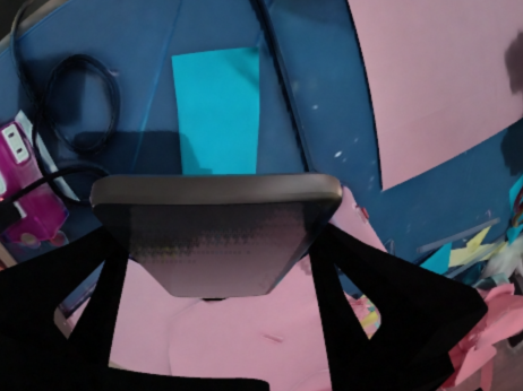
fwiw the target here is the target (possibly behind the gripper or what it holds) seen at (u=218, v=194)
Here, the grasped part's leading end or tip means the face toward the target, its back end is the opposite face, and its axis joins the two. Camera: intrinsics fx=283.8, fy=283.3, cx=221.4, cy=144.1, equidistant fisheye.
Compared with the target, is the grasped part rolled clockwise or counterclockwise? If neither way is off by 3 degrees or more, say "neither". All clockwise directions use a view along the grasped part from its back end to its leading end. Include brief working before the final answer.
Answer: Across its leading end, its midline runs from (149, 258) to (289, 255)
Matched to the target, that would run from (149, 258) to (289, 255)
So it's rolled about 0°
Answer: neither
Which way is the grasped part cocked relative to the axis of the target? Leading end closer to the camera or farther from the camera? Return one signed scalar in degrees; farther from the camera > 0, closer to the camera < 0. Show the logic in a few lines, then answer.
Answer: Leading end at (219, 259)
10 mm back along its center line: (219, 276)
If it were straight, that would be at (219, 272)
The difference has a component of 5.7 px farther from the camera
At about 1.23 px/mm, that's 5.7 / 1.23 = 4.6 mm
Its back end leans asin(4.6 / 10) = 27° that way, so its leading end points closer to the camera
Answer: -27
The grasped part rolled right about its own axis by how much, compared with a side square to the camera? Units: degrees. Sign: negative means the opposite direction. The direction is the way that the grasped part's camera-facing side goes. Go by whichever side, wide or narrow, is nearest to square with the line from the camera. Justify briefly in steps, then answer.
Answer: Across its leading end, its midline runs from (149, 258) to (289, 255)
Square to the camera, that would run from (149, 258) to (289, 255)
So it's rolled about 0°
Answer: 0
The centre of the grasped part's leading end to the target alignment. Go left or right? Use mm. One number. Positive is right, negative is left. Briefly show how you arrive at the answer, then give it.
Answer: Leading end at (219, 259), target at (218, 194)
Gap along the axis ≈ 66.0 mm
Pushed straight on, it lands at (218, 194)
Its miss has a component of 0.2 px left
Scale that way ≈ 1.37 px/mm
Offset = 0.2 / 1.37 = 0.1 mm
Answer: 0.1
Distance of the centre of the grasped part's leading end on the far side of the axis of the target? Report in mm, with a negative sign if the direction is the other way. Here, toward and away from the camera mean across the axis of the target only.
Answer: -0.3
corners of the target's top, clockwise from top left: (171, 50), (261, 49), (249, 284), (191, 285)
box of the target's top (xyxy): [171, 49, 261, 285]
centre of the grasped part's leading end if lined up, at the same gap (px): (219, 259)
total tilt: 28 degrees
